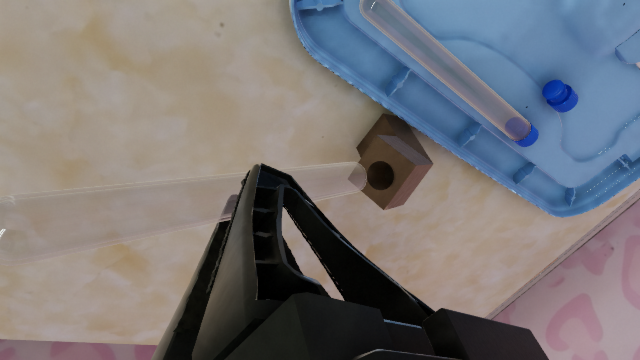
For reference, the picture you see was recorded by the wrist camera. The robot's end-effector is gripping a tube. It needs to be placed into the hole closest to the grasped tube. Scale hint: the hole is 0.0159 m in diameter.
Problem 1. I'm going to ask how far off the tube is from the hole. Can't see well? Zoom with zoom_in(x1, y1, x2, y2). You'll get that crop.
zoom_in(280, 80, 440, 240)
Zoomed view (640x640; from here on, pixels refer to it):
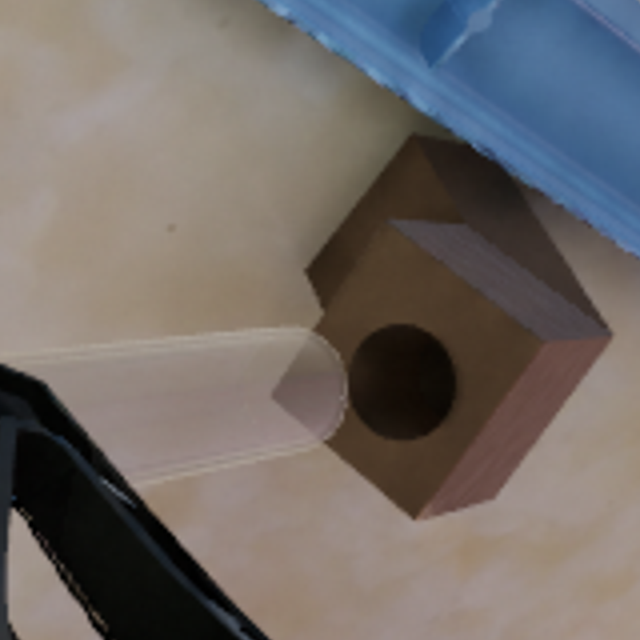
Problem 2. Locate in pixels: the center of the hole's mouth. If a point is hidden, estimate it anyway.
(400,382)
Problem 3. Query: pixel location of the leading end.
(291,389)
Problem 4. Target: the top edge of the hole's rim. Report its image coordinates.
(393,324)
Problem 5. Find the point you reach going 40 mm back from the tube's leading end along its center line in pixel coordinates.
(107,417)
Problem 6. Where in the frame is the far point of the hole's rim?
(347,388)
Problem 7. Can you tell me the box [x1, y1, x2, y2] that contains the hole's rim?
[347, 323, 455, 441]
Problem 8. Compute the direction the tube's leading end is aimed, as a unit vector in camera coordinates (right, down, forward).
[0.53, -0.08, 0.84]
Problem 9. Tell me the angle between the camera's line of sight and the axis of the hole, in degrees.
24 degrees
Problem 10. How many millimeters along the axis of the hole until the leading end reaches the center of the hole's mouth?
28.2 mm
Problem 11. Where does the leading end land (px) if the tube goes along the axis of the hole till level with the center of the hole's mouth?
(389,377)
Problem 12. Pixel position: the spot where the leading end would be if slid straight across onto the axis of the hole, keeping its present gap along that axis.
(304,394)
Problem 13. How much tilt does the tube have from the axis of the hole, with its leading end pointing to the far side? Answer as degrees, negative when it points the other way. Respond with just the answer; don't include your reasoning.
0
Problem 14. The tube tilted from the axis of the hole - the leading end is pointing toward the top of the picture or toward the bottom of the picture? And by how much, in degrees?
Up, 1 degree
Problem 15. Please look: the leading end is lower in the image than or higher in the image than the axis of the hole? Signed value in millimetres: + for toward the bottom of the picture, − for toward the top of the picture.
-0.8
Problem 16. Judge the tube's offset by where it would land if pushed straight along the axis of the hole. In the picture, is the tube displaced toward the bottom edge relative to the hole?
No
